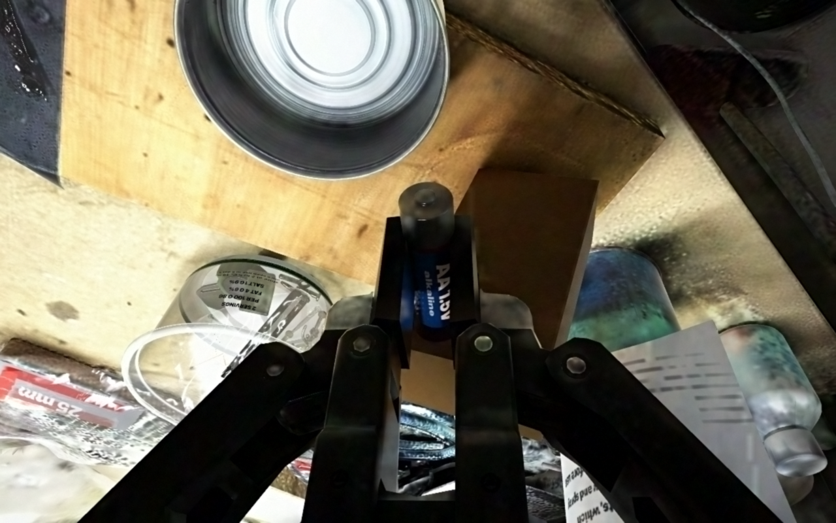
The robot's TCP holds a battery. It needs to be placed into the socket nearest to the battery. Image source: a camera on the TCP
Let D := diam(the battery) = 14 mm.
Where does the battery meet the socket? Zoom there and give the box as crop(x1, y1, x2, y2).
crop(360, 180, 550, 370)
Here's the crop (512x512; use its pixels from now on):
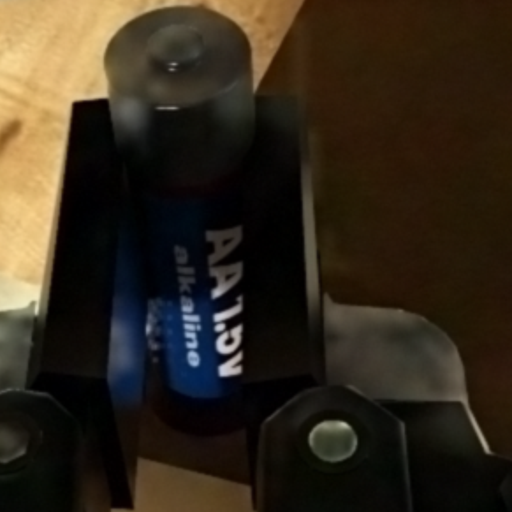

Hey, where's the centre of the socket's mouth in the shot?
[212, 381]

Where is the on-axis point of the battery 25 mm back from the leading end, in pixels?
[194, 218]

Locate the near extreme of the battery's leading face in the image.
[217, 400]

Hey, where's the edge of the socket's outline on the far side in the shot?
[203, 331]

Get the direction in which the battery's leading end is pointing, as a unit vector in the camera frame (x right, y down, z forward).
[0.09, 0.64, 0.76]

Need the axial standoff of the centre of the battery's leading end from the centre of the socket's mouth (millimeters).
3.5

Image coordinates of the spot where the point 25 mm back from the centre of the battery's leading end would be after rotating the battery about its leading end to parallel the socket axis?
[180, 202]

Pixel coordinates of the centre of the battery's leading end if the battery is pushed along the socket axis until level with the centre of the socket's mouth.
[211, 369]

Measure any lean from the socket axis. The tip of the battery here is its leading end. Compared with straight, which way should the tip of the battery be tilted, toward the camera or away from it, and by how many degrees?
Toward the camera, 6°

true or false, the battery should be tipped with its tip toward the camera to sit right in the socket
true

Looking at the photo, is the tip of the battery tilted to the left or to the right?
To the left.

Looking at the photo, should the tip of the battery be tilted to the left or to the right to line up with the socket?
To the right.
